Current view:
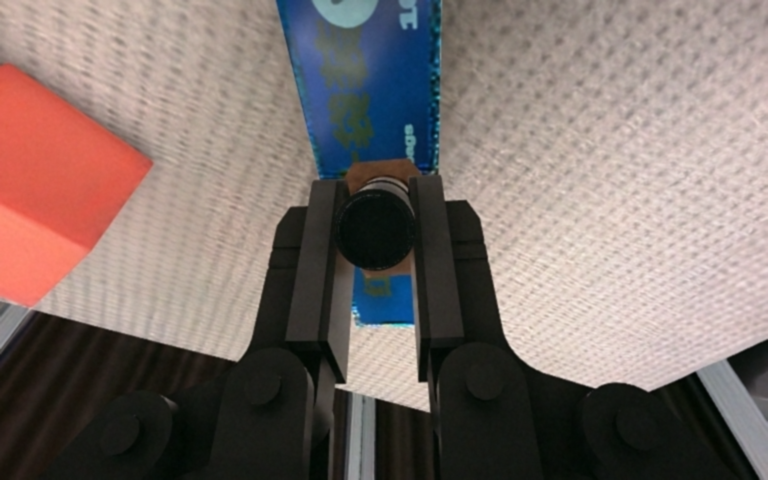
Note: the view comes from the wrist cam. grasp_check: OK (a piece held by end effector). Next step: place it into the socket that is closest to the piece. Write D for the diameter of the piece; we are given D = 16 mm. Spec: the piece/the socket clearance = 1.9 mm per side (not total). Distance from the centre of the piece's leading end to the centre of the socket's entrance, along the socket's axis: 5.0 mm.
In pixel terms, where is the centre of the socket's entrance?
(384, 206)

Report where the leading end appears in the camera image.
(384, 206)

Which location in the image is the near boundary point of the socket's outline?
(387, 238)

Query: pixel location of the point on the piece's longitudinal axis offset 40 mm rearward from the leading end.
(375, 227)

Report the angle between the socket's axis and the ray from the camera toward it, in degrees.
21 degrees

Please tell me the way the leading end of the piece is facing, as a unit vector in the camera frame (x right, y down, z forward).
[0.04, -0.17, 0.98]

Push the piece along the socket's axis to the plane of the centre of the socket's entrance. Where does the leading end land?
(385, 212)

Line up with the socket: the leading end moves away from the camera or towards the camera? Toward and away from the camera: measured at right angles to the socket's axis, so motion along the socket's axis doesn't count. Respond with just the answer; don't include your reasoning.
away

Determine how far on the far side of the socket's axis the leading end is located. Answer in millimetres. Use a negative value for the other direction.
-2.1

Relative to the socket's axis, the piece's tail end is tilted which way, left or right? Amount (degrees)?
left, 3 degrees

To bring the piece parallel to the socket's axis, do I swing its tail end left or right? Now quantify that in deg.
right, 3 degrees

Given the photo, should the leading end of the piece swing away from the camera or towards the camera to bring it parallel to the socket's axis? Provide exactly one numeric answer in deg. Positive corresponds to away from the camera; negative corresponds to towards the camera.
-26

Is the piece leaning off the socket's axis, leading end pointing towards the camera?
no
